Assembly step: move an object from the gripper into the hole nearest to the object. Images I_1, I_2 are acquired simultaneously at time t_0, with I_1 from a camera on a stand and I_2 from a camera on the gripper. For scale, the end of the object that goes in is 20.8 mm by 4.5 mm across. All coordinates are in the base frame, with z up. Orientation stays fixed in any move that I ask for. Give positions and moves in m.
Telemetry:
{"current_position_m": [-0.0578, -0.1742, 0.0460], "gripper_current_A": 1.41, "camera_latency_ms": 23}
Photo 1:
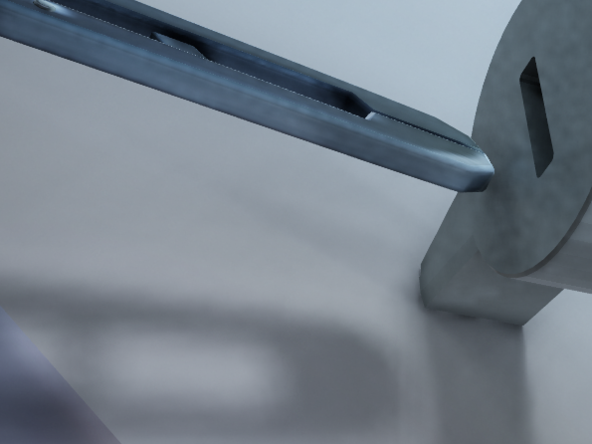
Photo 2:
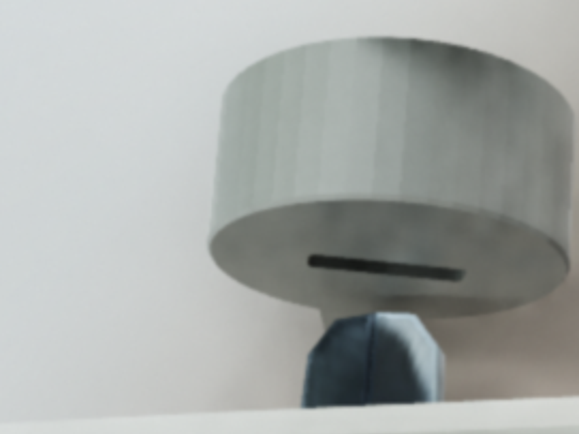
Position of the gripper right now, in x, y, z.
[-0.0578, -0.1742, 0.0460]
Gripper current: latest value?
1.41 A
